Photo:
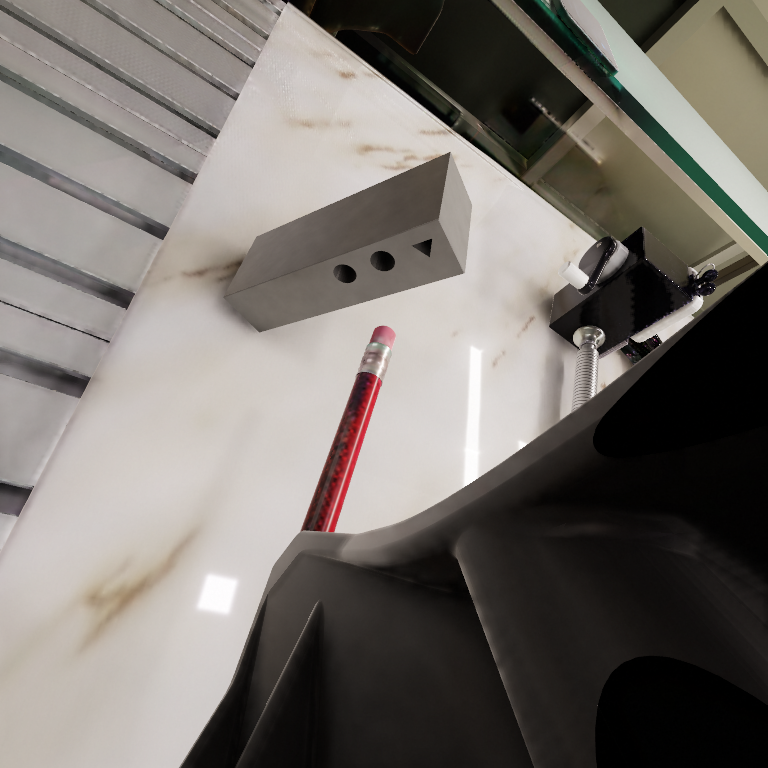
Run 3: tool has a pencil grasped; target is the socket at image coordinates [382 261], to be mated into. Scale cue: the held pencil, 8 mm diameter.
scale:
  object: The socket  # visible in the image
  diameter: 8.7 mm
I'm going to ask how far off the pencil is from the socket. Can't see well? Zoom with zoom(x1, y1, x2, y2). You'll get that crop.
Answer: zoom(260, 190, 480, 410)
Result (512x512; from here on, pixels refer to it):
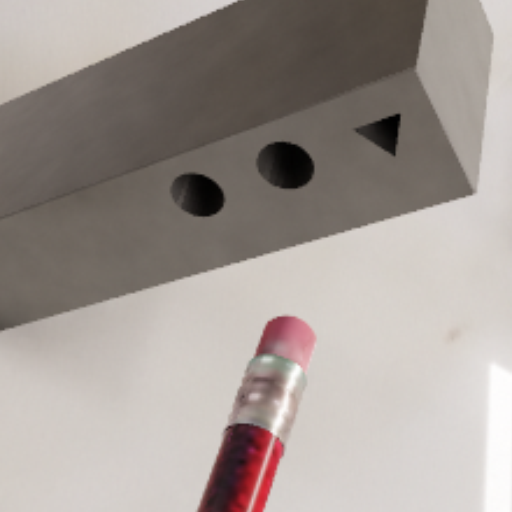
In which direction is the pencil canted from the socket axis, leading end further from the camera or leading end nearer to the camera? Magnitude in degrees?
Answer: 0.1° further
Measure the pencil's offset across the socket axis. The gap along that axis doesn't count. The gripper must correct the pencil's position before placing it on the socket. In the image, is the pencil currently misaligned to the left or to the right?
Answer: To the right
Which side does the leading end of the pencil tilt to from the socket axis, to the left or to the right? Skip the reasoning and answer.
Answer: right
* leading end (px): (292, 330)
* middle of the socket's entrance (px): (285, 165)
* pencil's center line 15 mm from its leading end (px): (262, 416)
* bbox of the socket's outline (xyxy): [256, 141, 314, 189]
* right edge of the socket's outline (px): (313, 173)
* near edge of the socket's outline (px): (290, 142)
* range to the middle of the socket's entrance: 15.8 cm
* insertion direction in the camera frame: [0.18, -0.81, 0.56]
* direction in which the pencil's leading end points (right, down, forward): [0.25, -0.79, 0.57]
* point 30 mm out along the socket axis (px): (245, 312)
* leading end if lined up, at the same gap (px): (244, 316)
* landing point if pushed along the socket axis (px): (327, 179)
